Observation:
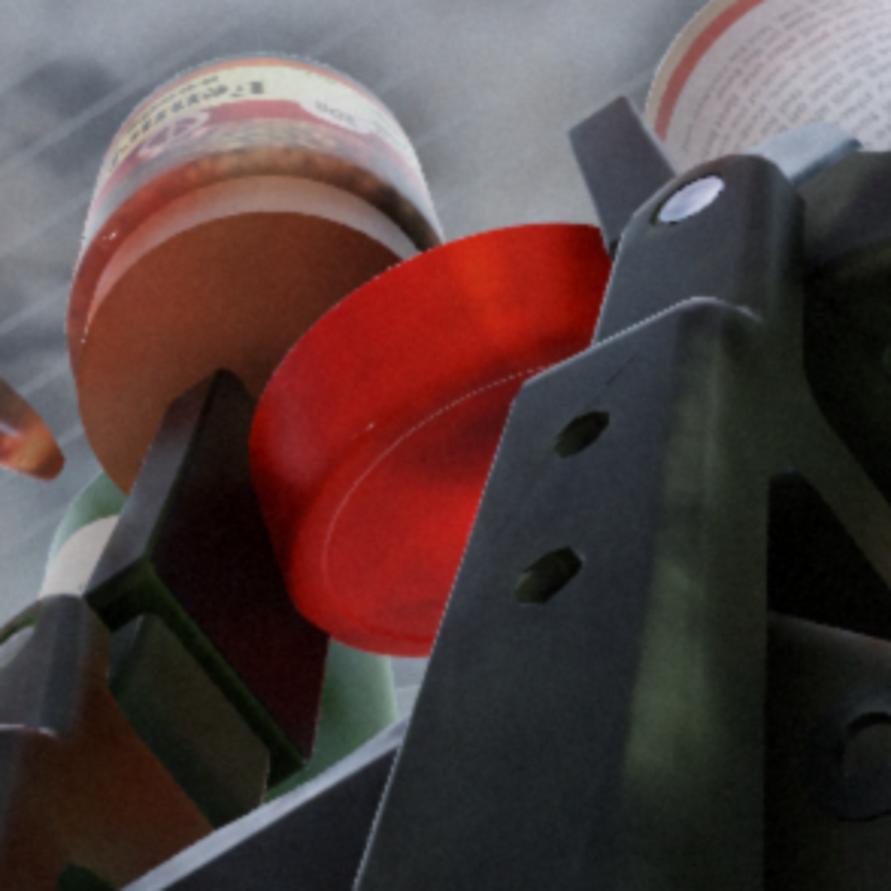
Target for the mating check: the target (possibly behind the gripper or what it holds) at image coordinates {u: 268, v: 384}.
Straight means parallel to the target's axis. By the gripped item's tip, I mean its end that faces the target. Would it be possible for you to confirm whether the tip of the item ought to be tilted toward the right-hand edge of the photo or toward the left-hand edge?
It ought to be tilted toward the right-hand edge.
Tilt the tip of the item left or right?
Right
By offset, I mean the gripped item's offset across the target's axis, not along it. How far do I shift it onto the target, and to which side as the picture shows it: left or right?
20 mm to the left
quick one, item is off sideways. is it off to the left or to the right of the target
to the right
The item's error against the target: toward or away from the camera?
Toward
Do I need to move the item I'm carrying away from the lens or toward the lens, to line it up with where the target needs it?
I need to move it away from the lens.
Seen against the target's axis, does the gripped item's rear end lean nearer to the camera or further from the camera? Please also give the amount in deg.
further, 21.0 deg
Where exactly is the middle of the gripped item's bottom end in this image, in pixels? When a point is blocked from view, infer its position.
(477, 397)
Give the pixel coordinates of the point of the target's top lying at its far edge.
(300, 543)
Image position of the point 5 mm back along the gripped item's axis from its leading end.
(496, 439)
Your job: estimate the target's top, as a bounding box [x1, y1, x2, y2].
[76, 209, 455, 545]
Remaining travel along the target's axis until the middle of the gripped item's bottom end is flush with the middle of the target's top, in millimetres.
15 mm
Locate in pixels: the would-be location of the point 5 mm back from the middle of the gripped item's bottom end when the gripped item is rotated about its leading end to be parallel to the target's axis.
(486, 426)
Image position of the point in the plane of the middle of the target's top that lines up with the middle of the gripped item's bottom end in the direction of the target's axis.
(452, 321)
